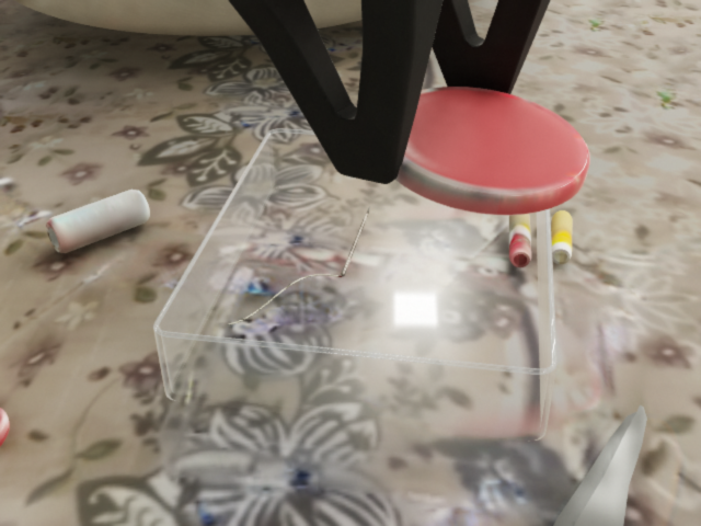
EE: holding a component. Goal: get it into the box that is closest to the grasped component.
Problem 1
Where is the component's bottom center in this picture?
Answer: x=478, y=156

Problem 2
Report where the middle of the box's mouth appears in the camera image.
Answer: x=380, y=223

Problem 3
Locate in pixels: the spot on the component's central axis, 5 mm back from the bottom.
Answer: x=482, y=136

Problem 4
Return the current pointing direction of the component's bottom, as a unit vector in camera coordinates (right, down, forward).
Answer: [-0.09, 0.78, 0.62]

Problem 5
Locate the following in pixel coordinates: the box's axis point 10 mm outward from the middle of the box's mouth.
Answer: x=381, y=189

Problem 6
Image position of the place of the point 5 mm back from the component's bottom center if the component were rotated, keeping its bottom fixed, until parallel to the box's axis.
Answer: x=479, y=135

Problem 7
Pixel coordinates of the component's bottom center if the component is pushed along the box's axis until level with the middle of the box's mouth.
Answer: x=470, y=254

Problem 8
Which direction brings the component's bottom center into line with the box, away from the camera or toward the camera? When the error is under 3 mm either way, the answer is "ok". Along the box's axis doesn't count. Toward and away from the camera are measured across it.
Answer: Away

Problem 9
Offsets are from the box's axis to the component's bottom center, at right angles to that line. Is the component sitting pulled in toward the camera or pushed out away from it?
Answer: Pulled in toward the camera, 12.8 mm.

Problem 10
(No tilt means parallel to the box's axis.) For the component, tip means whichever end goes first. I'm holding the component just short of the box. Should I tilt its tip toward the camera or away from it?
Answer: Toward the camera.

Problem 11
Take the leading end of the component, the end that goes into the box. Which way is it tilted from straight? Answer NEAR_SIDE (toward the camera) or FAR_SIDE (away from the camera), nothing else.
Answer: FAR_SIDE

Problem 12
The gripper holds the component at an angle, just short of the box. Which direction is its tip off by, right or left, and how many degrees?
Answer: Left, 6 degrees

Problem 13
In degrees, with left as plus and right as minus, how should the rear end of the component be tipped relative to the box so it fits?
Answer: +6°
